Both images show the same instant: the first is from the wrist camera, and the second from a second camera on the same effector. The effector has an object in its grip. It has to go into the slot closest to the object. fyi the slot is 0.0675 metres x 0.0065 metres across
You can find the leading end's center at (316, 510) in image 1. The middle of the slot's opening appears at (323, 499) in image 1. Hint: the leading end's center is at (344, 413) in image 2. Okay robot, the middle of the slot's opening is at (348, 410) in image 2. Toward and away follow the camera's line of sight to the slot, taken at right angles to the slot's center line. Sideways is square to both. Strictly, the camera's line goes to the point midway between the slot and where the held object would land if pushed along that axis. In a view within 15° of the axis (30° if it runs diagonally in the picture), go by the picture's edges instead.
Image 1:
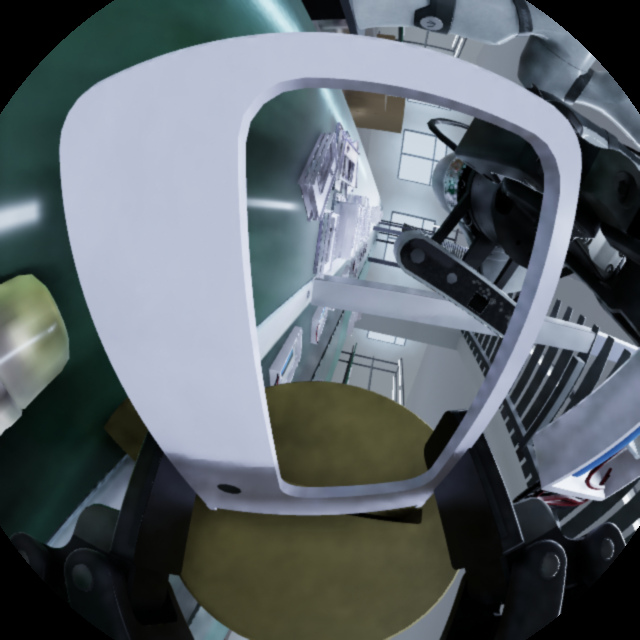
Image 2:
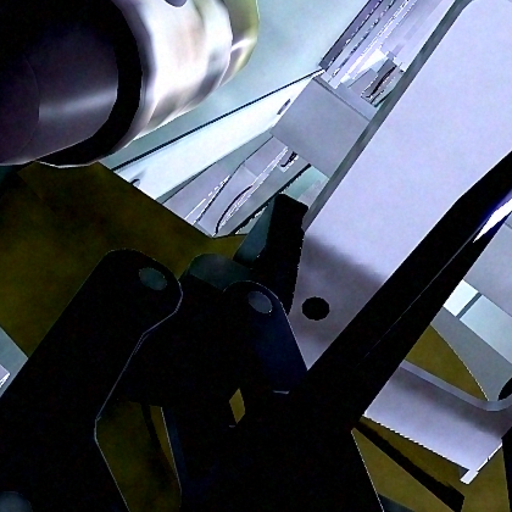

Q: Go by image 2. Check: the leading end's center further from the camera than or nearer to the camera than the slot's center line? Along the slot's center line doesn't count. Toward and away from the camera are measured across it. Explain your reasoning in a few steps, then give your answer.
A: Image 2: leading end at (344, 413), slot at (348, 410)
Image 1: leading end at (316, 510), slot at (323, 499)
Let g be the gap along the axis, d the offset away from image 2's camera, and s the offset to the right in image 2
s ≈ -0.1 mm
In image 2 it looks -1.0 mm out along the axis: 0.79 g + 0.62 d = -1.0
In image 1 it looks -4.0 mm out along the axis: 0.28 g + 0.95 d - 0.13 s = -4.0
Solving: g = 2.7 mm, d = -5.0 mm
=> nearer

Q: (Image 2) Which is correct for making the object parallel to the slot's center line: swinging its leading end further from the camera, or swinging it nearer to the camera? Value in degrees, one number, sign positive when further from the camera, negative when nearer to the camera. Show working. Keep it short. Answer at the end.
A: If it were straight, the object would be seen about 52° from end-on
It's seen about 55° from end-on
Its rear end leans 55 - 52 = 3° further from the camera, so its leading end points nearer to the camera
=> 3

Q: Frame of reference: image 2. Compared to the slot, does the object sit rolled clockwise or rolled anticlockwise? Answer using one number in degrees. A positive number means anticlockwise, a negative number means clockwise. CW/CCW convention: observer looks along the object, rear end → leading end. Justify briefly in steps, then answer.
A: Across its leading end, its midline runs from (214, 346) to (466, 475)
Matched to the slot, that would run from (225, 324) to (465, 504)
So it's rolled about 16° anticlockwise
=> 16

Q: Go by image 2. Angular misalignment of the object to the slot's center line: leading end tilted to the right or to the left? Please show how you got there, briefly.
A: Leading end at (344, 413)
10 mm back along its center line: (368, 383)
If it were straight, that would be at (370, 387)
The difference has a component of 3.8 px to the left
At about 4.67 px/mm, that's 3.8 / 4.67 = 0.8 mm
Its rear end leans asin(0.8 / 10) = 5° that way, so its leading end points to the right
=> right
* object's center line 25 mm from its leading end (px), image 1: (318, 478)
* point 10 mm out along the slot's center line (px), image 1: (326, 491)
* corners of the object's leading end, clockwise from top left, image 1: (212, 495), (417, 493), (421, 506), (209, 509)
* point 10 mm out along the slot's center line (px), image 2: (373, 384)
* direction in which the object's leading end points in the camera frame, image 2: [-0.53, 0.77, 0.37]
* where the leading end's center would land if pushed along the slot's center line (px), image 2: (338, 419)
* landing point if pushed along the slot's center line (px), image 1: (315, 512)
